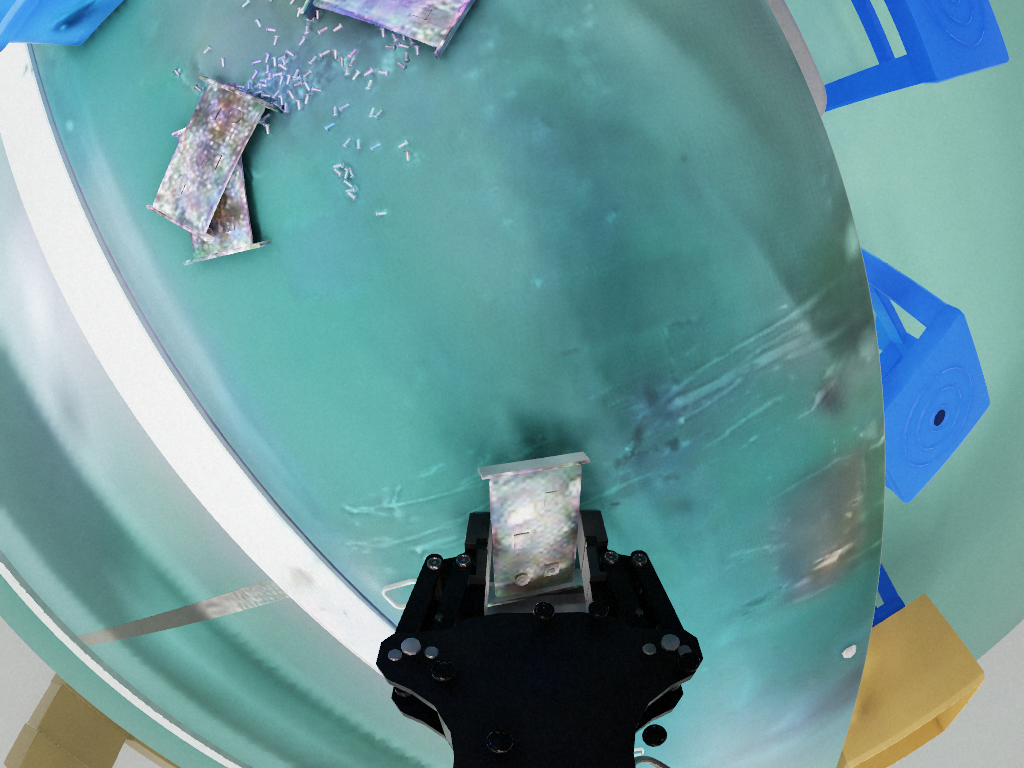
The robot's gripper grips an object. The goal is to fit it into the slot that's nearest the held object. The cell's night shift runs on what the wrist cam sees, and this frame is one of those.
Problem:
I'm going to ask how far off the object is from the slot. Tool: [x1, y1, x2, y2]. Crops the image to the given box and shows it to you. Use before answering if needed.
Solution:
[430, 380, 690, 640]
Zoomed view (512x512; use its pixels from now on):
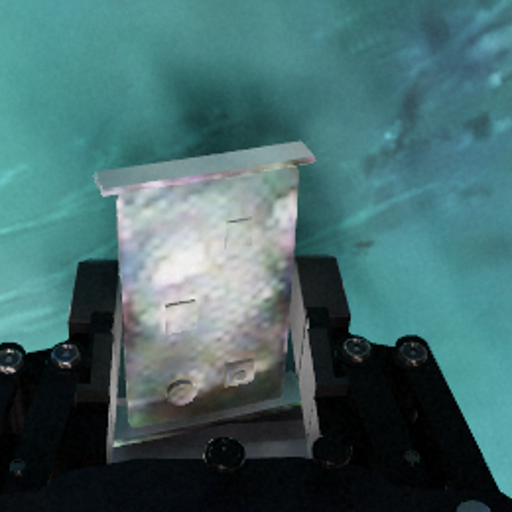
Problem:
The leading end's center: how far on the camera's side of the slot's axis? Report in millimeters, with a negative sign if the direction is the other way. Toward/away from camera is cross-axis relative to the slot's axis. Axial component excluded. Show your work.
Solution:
Leading end at [204, 411], slot at [205, 419]
Gap along the axis ≈ 2.6 mm
Pushed straight in, it lands at [204, 419]
Its miss has a component of 0.4 px farther from the camera
Scale that way ≈ 3.38 px/mm
Offset = 0.4 / 3.38 = 0.1 mm
So: -0.1
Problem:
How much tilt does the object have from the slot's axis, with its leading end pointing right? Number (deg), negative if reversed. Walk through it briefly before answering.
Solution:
Leading end at [204, 411]
50 mm back along its center line: [206, 225]
If it were straight, that would be at [200, 235]
The difference has a component of 6.0 px right
At about 5.39 px/mm, that's 6.0 / 5.39 = 1.1 mm
Its back end leans asin(1.1 / 50) = 1° that way, so its leading end points left
So: -1
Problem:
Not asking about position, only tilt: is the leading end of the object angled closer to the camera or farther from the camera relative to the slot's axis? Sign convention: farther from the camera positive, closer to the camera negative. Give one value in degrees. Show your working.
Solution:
If it were straight, the object would be seen about 41° from end-on
It's seen about 44° from end-on
Its back end leans 44 - 41 = 3° farther from the camera, so its leading end points closer to the camera
So: -3
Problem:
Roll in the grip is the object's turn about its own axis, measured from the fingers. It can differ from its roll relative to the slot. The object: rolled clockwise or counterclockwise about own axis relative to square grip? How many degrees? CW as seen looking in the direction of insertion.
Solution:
counterclockwise, 16°
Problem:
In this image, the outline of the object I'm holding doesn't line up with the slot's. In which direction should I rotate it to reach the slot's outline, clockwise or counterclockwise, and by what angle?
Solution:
Clockwise, 15°.
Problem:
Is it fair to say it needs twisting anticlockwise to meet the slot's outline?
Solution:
No
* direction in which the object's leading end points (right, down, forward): [0.02, 0.94, 0.34]
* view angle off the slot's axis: 40°
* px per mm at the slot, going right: 4.6
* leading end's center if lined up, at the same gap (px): [205, 412]
